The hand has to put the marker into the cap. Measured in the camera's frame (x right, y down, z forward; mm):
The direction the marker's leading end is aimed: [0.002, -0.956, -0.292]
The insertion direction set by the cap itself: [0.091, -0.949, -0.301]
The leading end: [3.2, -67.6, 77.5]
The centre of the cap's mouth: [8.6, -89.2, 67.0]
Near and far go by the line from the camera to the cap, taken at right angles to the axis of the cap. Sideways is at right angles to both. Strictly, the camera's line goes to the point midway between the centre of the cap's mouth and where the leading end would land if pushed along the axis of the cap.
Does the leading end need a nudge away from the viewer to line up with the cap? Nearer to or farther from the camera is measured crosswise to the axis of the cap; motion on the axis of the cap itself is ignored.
No
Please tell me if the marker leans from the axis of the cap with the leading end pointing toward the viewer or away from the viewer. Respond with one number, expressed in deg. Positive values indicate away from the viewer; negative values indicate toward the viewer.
1
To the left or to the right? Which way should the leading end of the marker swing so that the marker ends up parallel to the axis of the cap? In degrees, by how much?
Right, 5°
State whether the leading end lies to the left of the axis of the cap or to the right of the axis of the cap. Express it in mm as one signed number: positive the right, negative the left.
-3.3
